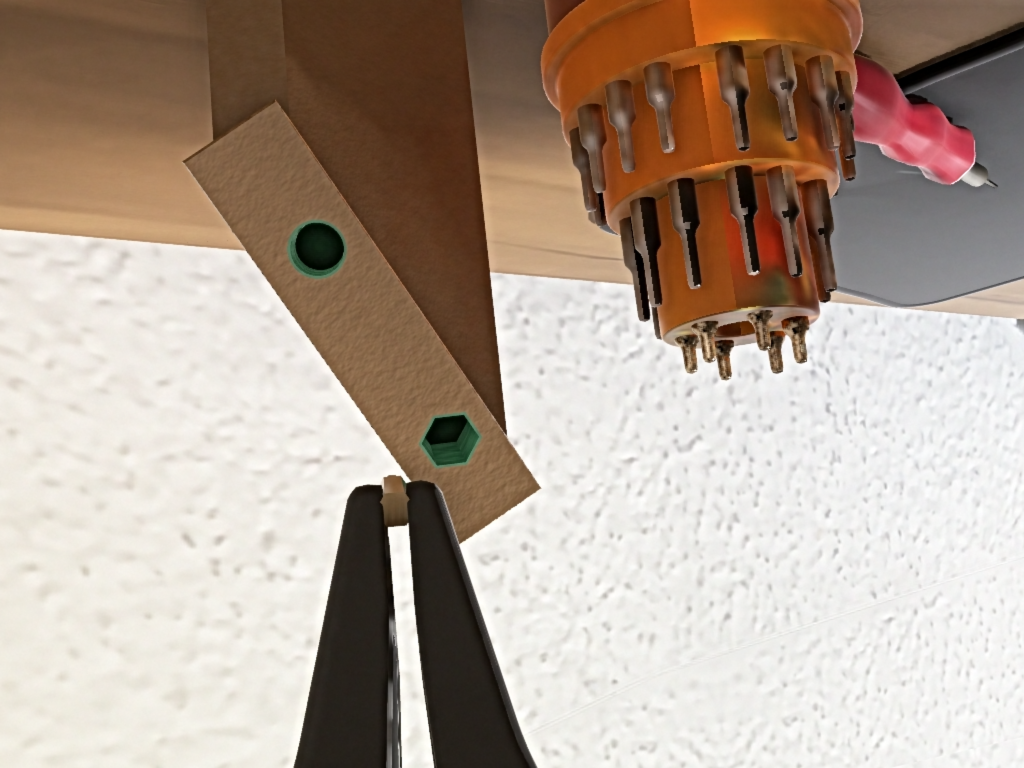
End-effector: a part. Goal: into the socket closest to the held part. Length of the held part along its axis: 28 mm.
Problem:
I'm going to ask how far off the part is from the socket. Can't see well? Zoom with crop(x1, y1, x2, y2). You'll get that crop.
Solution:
crop(270, 300, 580, 610)
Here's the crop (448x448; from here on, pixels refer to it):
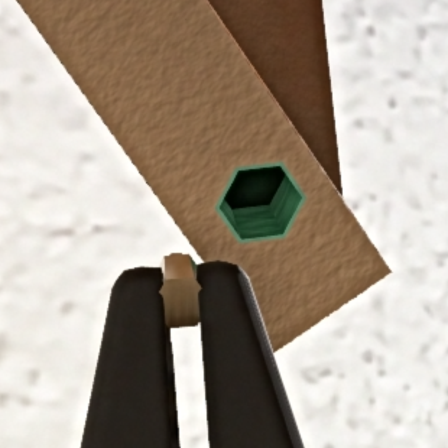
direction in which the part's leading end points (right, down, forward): [-0.12, -0.02, 0.99]
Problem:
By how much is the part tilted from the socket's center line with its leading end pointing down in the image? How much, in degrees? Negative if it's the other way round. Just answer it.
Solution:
+7.5
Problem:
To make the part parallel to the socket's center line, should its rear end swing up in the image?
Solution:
no
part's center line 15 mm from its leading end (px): (179, 281)
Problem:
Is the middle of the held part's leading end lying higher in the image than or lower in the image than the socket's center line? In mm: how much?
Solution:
2.7 mm lower
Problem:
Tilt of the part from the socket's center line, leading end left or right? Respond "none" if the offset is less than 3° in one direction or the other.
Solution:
none
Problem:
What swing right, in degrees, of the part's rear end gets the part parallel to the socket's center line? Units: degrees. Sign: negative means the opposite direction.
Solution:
+1.1
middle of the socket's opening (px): (260, 202)
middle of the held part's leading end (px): (176, 261)
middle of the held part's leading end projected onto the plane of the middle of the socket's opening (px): (172, 232)
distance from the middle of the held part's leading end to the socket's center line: 8.9 mm
